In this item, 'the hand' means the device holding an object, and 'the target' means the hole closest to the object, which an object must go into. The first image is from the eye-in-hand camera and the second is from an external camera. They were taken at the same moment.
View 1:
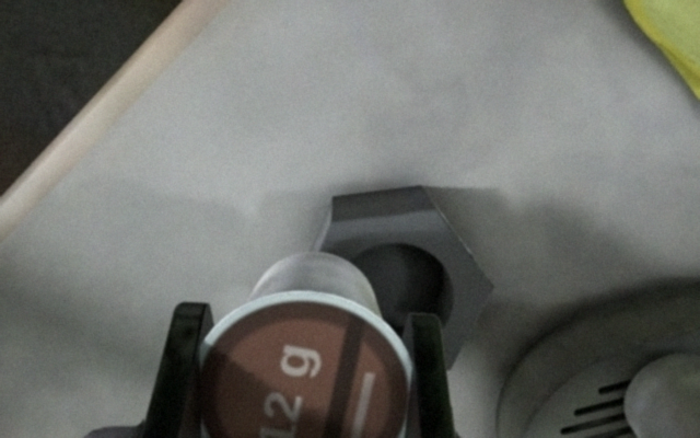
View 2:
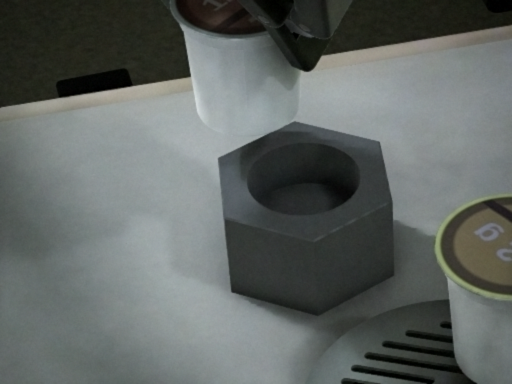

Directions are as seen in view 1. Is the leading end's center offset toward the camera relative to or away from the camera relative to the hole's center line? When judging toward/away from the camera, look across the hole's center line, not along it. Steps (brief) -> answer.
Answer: View 1: leading end at (314, 309), hole at (393, 300)
View 2: leading end at (248, 107), hole at (303, 178)
Let g be the gap along the axis, d the offset away from view 1's camera, and s the offset to the right in view 1
s ≈ -24.5 mm
In view 1 it looks -2.1 mm out along the axis: 0.42 g + 0.89 d + 0.15 s = -2.1
In view 2 it looks 26.0 mm out along the axis: 0.77 g - 0.55 d - 0.32 s = 26.0
Solving: g = 18.6 mm, d = -7.0 mm
=> Toward

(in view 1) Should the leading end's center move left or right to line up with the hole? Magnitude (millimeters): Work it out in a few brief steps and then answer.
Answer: Leading end at (314, 309), hole at (393, 300)
Gap along the axis ≈ 18.4 mm
Pushed straight in, it lands at (317, 284)
Its miss has a component of 75.3 px left
Scale that way ≈ 3.07 px/mm
Offset = 75.3 / 3.07 = 24.5 mm
=> 24.5 mm right

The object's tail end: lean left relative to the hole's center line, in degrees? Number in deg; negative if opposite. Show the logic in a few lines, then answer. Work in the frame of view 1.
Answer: Leading end at (314, 309)
30 mm back along its center line: (308, 361)
If it were straight, that would be at (308, 364)
The difference has a component of 0.1 px left
At about 4.19 px/mm, that's 0.1 / 4.19 = 0.0 mm
Its tail end leans asin(0.0 / 30) = 0° that way
=> 0
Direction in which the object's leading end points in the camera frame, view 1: [-0.01, -0.25, 0.97]
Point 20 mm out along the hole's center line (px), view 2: (300, 133)
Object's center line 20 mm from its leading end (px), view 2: (245, 60)
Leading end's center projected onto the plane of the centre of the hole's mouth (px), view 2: (252, 148)
